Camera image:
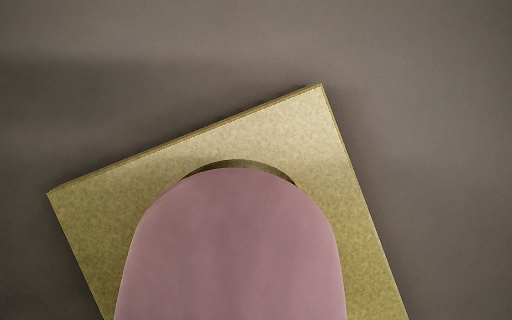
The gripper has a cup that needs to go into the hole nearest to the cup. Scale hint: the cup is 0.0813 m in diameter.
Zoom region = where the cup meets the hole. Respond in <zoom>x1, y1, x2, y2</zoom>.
<zoom>60, 10, 370, 320</zoom>
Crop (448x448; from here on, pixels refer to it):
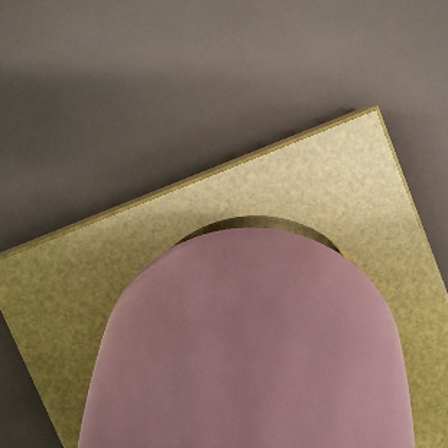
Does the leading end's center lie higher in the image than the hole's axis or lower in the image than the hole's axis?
Higher
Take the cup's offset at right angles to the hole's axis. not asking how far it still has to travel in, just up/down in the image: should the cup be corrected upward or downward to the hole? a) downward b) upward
a
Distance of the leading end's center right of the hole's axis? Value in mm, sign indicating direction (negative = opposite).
-4.3
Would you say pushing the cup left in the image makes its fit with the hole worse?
Yes
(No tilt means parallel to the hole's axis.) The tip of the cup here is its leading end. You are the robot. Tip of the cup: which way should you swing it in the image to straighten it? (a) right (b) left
b
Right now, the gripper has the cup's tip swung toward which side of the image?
Right
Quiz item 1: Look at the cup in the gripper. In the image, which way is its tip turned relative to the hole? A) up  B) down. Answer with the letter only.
A
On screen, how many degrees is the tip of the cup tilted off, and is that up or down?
13°, up
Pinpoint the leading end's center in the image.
[252, 366]
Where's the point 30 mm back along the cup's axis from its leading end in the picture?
[249, 430]
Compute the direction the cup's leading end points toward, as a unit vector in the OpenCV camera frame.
[-0.01, -0.32, 0.95]
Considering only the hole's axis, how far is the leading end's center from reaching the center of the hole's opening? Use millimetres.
44.1 mm
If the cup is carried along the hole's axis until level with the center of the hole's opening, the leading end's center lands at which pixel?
[242, 327]
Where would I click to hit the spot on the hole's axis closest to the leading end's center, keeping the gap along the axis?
[267, 382]
